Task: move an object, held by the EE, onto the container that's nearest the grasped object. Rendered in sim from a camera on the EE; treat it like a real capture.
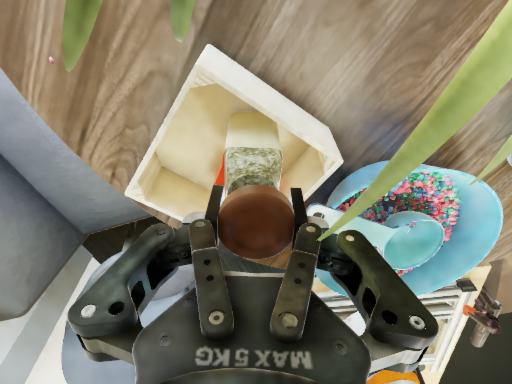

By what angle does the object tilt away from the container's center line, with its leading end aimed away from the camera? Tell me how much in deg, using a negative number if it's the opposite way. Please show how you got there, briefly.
If it were straight, the object would be seen about 41° from end-on
It's seen about 33° from end-on
Its tail end leans 41 - 33 = 8° nearer to the camera, so its leading end points further from the camera
Answer: +8
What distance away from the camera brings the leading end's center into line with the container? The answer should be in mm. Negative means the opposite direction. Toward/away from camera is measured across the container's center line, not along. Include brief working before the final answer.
Leading end at (256, 217), container at (252, 196)
Gap along the axis ≈ 27.8 mm
Pushed straight on, it lands at (256, 190)
Its miss has a component of 6.8 px nearer to the camera
Scale that way ≈ 1.2 px/mm
Offset = 6.8 / 1.2 = 5.7 mm
Answer: +5.7
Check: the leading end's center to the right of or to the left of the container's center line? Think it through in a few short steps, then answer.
Leading end at (256, 217), container at (252, 196)
Gap along the axis ≈ 27.8 mm
Pushed straight on, it lands at (256, 190)
Its miss has a component of 3.4 px to the right
Scale that way ≈ 1.5 px/mm
Offset = 3.4 / 1.5 = 2.3 mm
Answer: Right
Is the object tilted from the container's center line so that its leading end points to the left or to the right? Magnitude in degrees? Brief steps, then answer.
Leading end at (256, 217)
10 mm back along its center line: (256, 227)
If it were straight, that would be at (256, 229)
The difference has a component of 0.0 px to the right
At about 1.78 px/mm, that's 0.0 / 1.78 = 0.0 mm
Its tail end leans asin(0.0 / 10) = 0° that way
Answer: 0°
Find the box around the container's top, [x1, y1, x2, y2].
[225, 174, 279, 217]
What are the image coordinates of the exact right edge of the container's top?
(280, 196)
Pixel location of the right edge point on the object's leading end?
(294, 217)
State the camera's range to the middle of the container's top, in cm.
20.7 cm
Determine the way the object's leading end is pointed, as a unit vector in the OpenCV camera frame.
[0.00, -0.48, 0.88]
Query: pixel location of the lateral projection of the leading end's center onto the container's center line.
(252, 225)
